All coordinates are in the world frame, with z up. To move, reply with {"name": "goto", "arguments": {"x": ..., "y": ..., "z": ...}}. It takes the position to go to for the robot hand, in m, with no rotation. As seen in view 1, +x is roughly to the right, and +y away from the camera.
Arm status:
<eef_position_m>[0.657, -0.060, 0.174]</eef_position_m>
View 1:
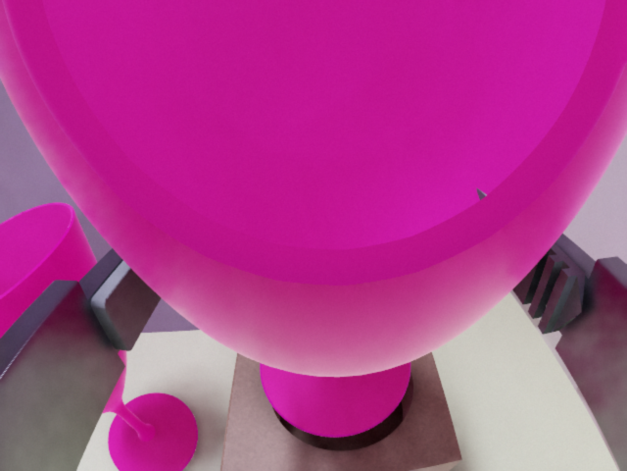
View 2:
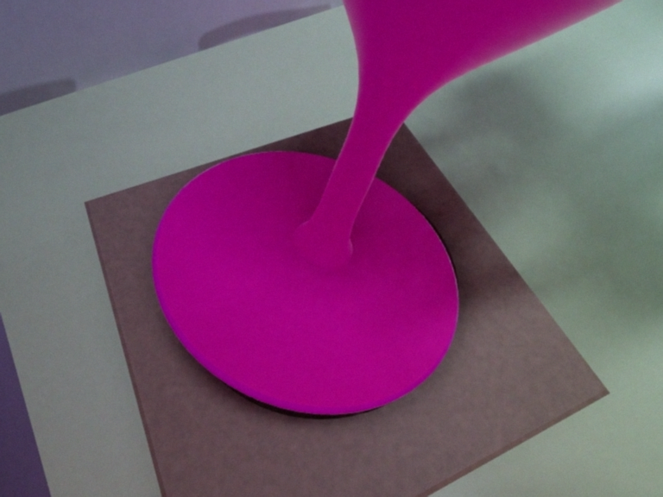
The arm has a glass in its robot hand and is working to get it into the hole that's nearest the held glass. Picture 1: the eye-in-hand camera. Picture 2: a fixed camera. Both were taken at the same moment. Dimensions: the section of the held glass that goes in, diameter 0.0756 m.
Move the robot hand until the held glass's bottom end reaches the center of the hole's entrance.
{"name": "goto", "arguments": {"x": 0.661, "y": -0.063, "z": 0.158}}

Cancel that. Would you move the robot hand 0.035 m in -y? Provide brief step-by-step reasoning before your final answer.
Now at [0.657, -0.060, 0.174]
Move by [0.000, -0.035, 0.000]
x: 0.657 + 0.000 = 0.657
y: -0.060 - 0.035 = -0.095
z: 0.174 + 0.000 = 0.174
Answer: {"name": "goto", "arguments": {"x": 0.657, "y": -0.095, "z": 0.174}}
